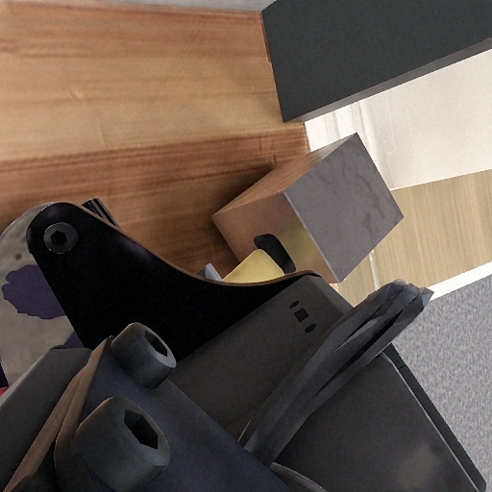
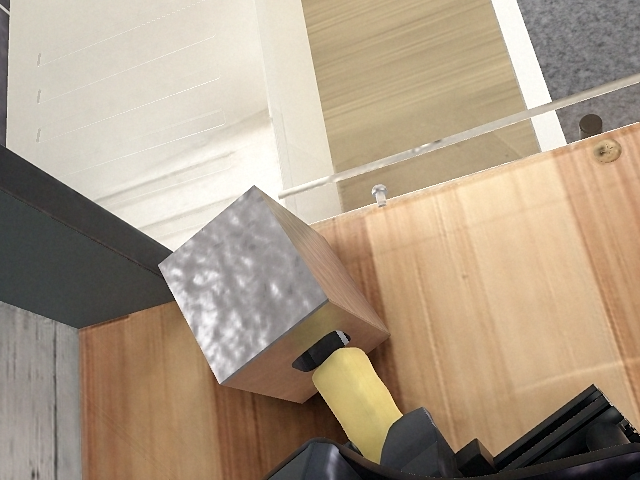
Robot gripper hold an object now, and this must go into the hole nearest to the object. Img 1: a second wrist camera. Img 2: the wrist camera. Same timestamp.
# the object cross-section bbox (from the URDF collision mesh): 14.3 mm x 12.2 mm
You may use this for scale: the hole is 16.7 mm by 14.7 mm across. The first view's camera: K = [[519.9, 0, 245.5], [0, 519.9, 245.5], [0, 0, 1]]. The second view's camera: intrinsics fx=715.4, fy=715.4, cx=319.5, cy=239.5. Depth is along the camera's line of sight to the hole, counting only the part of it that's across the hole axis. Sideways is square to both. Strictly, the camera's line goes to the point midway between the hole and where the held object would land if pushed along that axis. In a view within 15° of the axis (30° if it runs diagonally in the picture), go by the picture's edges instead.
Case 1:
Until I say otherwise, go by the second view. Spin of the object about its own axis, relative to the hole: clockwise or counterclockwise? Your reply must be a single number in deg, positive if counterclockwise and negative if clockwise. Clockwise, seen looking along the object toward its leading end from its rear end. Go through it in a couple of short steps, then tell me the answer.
Across its leading end, its midline runs from (318, 374) to (348, 343)
Matched to the hole, that would run from (314, 374) to (352, 344)
So it's rolled about 20° counterclockwise
Final answer: 20
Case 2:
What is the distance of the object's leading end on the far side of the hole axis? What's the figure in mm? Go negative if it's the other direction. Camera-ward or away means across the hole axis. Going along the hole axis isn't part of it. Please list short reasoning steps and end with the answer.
The second view: leading end at (333, 359), hole at (321, 351)
The first view: leading end at (269, 264), hole at (274, 254)
Let g be the gap along the axis, d the offset away from the second view's camera, and s the offset to the right in the second view
s ≈ 1.7 mm
In the second view it looks 3.5 mm out along the axis: 0.93 g + 0.36 d = 3.5
In the first view it looks 1.5 mm across the axis (down is positive): -0.53 d + 0.85 s = 1.5
Solving: g = 3.8 mm, d = -0.1 mm
Final answer: -0.1
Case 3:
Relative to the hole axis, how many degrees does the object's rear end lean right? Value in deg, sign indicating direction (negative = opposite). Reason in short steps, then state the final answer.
Leading end at (333, 359)
20 mm back along its center line: (373, 422)
If it were straight, that would be at (372, 422)
The difference has a component of 1.1 px right
At about 3.91 px/mm, that's 1.1 / 3.91 = 0.3 mm
Its rear end leans asin(0.3 / 20) = 1° that way, so its leading end points left
Final answer: 1
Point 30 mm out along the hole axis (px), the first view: (215, 306)
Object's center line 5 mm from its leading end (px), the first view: (260, 272)
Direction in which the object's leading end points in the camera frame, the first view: [0.67, -0.56, 0.48]
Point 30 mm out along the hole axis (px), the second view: (380, 446)
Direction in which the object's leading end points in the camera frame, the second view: [-0.51, -0.73, 0.46]
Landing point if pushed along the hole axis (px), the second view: (326, 348)
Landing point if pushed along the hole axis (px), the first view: (276, 258)
